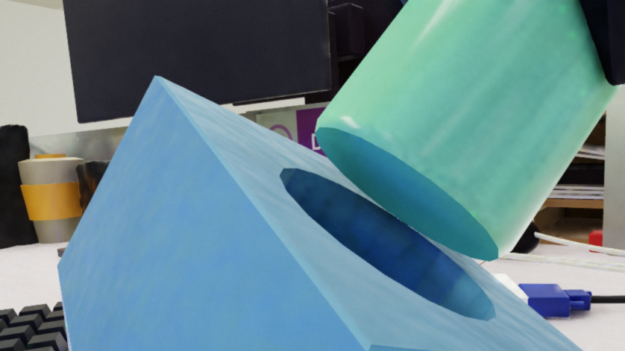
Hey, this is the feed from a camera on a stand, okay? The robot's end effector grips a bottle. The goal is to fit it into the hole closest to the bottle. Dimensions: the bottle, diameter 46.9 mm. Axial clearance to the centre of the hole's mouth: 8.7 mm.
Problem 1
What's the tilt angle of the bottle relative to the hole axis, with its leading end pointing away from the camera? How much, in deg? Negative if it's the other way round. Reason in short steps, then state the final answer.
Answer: If it were straight, the bottle would be seen about 83° from end-on
It's seen about 103° from end-on
Its rear end leans 103 - 83 = 20° farther from the camera, so its leading end points closer to the camera
Final answer: -20

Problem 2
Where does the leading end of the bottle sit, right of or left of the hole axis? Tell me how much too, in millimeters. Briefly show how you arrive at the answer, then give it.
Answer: Leading end at (402, 197), hole at (388, 236)
Gap along the axis ≈ 8.7 mm
Pushed straight in, it lands at (379, 231)
Its miss has a component of 11.0 px left
Scale that way ≈ 4.74 px/mm
Offset = 11.0 / 4.74 = 2.3 mm
Final answer: left, 2.3 mm

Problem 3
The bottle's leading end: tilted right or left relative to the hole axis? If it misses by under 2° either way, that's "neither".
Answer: neither
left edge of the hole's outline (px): (287, 167)
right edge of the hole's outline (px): (495, 309)
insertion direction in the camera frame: [-0.54, 0.82, 0.21]
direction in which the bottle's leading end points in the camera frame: [-0.59, 0.80, -0.13]
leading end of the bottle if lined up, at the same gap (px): (411, 203)
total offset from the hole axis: 2.6 mm
